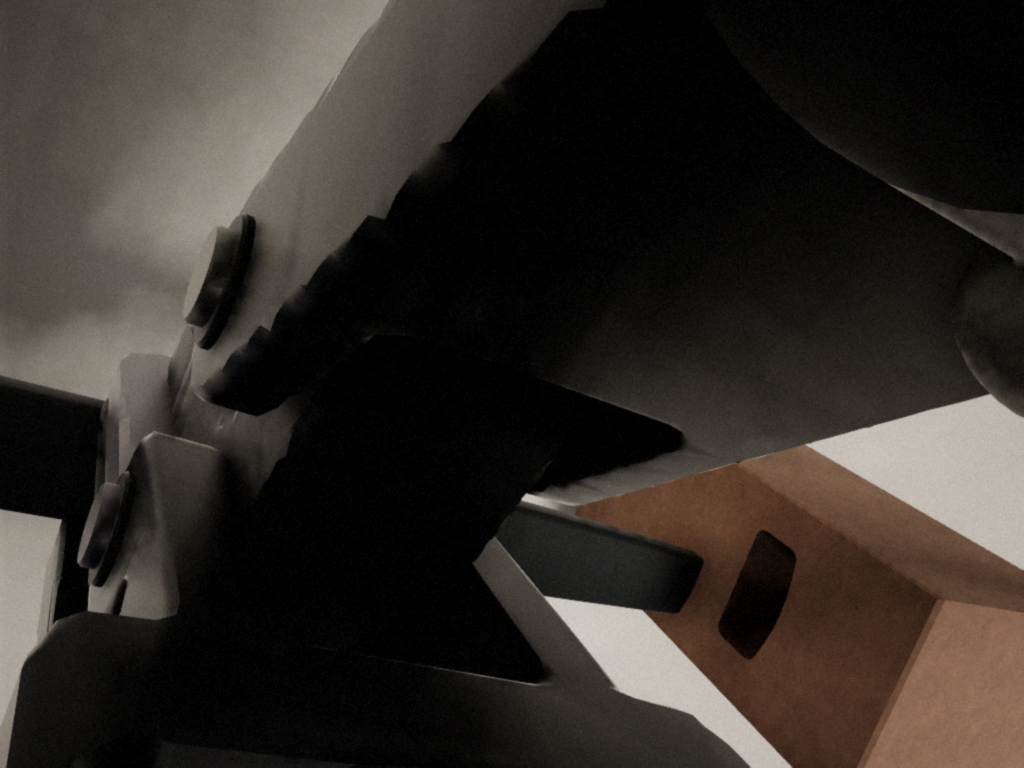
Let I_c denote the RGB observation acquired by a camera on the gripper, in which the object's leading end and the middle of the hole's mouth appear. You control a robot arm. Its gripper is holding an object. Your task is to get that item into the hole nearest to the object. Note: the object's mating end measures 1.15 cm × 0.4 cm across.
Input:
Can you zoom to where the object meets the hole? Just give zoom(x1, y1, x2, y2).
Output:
zoom(470, 298, 940, 768)
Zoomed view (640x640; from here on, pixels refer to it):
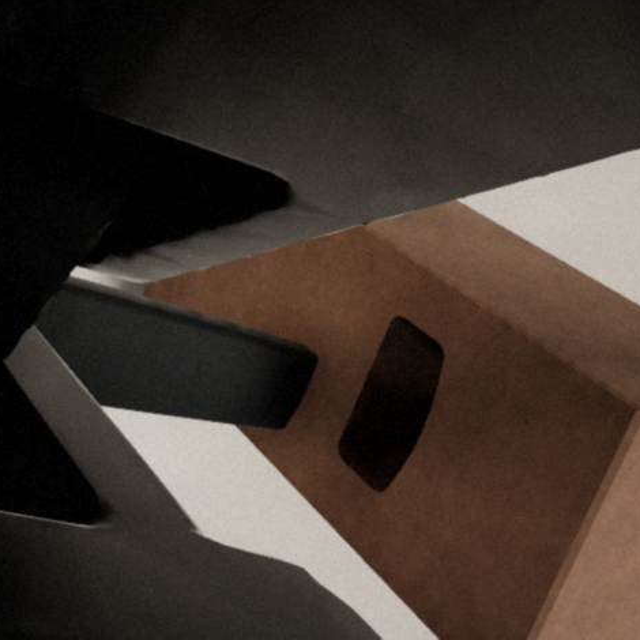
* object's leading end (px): (300, 389)
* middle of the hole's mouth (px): (392, 406)
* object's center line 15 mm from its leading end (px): (195, 367)
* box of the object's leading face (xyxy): [275, 347, 324, 431]
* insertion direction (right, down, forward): [0.86, 0.21, 0.46]
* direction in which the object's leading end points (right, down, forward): [0.82, 0.26, 0.52]
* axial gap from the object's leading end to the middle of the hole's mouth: 4.3 mm
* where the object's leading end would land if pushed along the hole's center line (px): (330, 394)
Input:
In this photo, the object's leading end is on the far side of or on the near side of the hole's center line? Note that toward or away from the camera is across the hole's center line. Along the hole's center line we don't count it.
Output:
far side
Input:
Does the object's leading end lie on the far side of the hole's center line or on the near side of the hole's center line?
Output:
far side
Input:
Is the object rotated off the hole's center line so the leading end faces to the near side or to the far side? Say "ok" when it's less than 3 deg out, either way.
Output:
far side
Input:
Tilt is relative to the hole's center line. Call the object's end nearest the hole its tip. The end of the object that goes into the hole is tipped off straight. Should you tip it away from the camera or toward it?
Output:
toward
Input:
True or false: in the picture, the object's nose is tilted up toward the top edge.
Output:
False
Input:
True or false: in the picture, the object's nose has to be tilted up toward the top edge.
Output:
True
